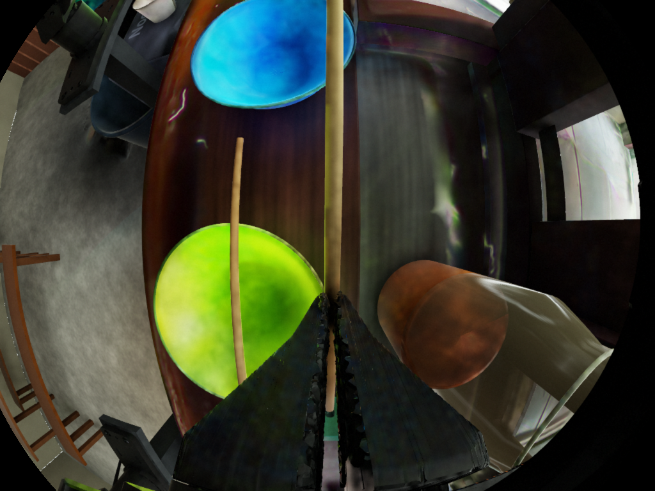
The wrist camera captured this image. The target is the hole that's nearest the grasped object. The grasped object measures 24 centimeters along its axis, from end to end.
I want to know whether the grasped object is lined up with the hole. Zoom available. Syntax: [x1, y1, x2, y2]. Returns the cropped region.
[270, 360, 370, 460]
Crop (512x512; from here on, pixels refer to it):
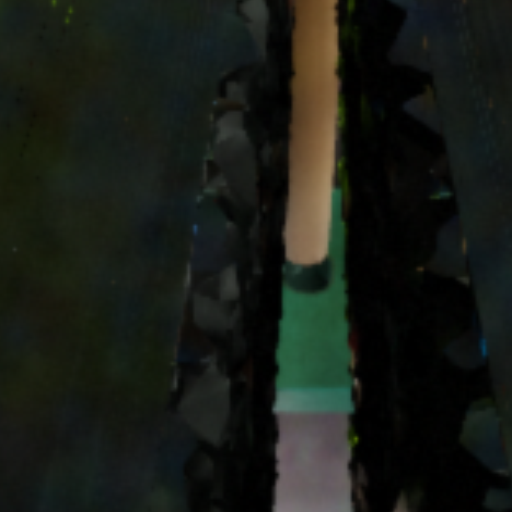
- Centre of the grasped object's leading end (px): [305, 244]
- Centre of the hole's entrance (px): [308, 271]
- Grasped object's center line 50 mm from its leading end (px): [309, 82]
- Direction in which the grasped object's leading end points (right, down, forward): [0.00, 0.86, 0.52]
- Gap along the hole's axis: 21 mm
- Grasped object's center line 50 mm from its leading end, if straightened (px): [308, 79]
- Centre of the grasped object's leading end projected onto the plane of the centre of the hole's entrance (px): [304, 293]
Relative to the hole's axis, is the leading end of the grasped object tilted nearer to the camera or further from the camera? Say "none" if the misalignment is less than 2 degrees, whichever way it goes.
none
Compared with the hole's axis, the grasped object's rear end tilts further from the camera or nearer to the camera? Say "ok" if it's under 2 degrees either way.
ok
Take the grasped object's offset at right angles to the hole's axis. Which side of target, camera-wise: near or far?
Near.
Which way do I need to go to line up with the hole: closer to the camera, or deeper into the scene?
Deeper into the scene.
